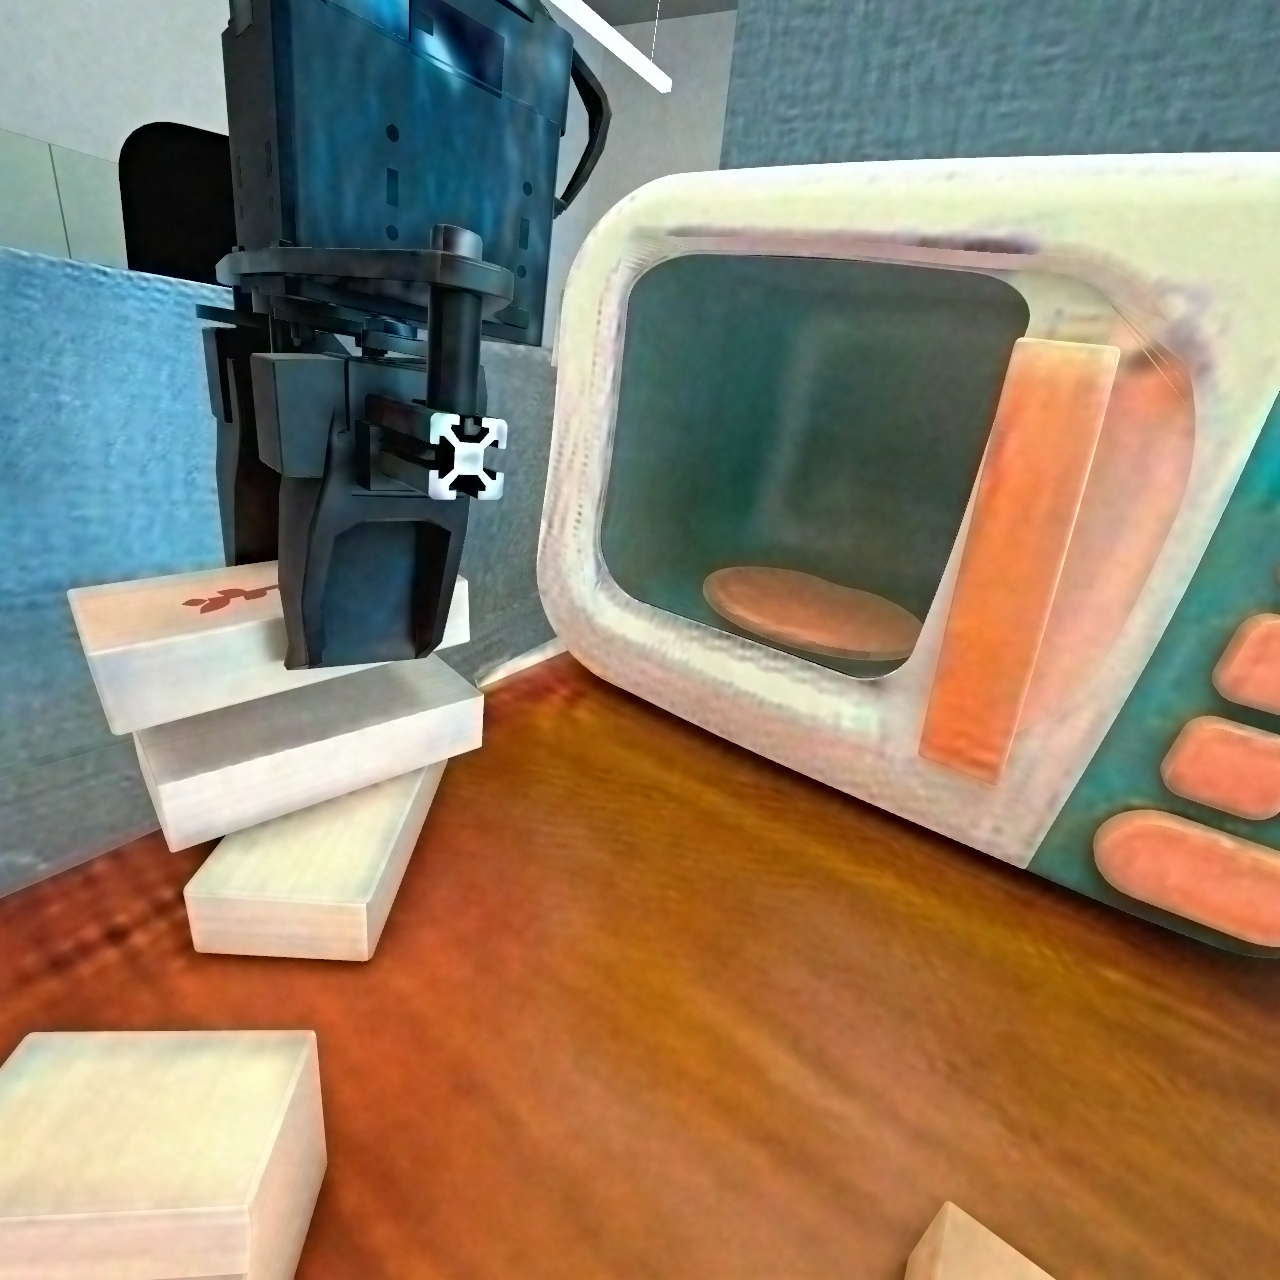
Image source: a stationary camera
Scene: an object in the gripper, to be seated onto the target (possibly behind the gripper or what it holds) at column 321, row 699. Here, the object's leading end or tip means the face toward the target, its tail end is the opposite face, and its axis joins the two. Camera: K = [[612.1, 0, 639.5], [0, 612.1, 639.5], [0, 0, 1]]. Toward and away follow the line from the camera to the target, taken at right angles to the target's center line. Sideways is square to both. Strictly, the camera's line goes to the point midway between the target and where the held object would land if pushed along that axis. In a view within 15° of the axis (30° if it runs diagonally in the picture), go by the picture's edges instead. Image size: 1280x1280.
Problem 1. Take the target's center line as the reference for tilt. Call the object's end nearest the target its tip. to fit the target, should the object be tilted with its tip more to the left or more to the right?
left
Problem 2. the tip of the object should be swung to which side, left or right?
left
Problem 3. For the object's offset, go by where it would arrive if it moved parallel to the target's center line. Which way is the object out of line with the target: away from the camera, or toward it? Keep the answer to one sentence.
It is out of line toward the camera.
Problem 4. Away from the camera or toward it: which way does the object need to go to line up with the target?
away
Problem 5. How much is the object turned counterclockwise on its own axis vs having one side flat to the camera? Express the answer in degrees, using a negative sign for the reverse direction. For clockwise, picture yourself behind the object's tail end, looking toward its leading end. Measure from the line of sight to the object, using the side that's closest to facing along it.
13.4
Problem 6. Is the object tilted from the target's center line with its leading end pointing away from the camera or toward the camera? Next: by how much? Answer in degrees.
away, 0.1°
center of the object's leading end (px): [296, 651]
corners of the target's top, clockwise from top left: [123, 703], [425, 644], [486, 695], [154, 786]
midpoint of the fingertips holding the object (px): [337, 627]
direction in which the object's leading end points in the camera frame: [-0.09, 0.90, 0.43]
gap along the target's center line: 12.1 mm
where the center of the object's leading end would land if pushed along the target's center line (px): [300, 703]
